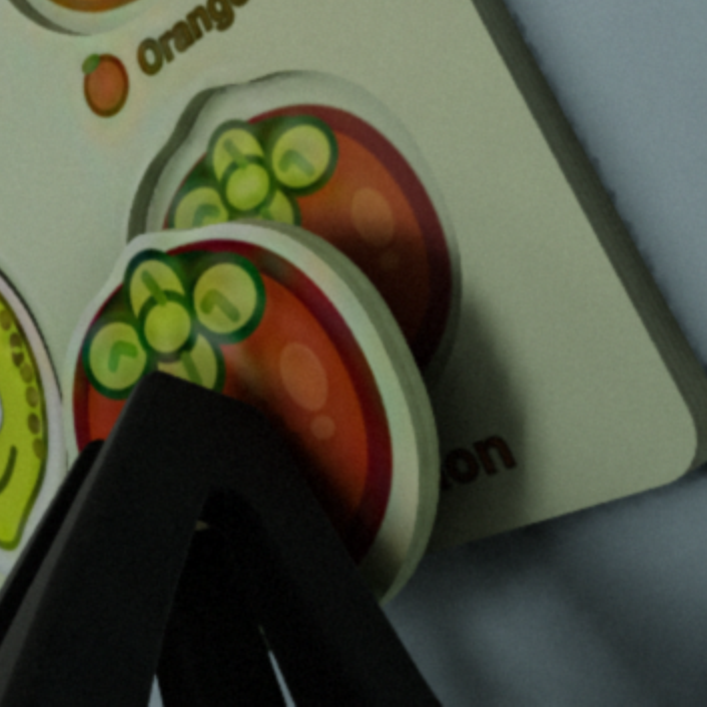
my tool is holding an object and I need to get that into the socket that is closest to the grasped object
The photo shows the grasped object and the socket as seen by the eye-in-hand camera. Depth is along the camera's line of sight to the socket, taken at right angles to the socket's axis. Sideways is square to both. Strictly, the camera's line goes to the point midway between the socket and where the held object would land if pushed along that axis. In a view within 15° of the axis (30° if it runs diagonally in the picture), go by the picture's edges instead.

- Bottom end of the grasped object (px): (235,426)
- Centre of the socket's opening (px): (275,271)
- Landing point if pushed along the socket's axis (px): (320,396)
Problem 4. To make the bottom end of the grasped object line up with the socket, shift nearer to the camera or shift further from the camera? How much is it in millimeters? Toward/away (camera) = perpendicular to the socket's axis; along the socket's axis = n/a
Further, 0.9 mm
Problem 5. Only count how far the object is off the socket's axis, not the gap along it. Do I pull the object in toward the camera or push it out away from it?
Push it out away from the camera, 0.9 mm.
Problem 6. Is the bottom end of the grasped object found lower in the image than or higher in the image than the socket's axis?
Lower
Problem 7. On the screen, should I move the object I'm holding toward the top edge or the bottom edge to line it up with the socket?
top
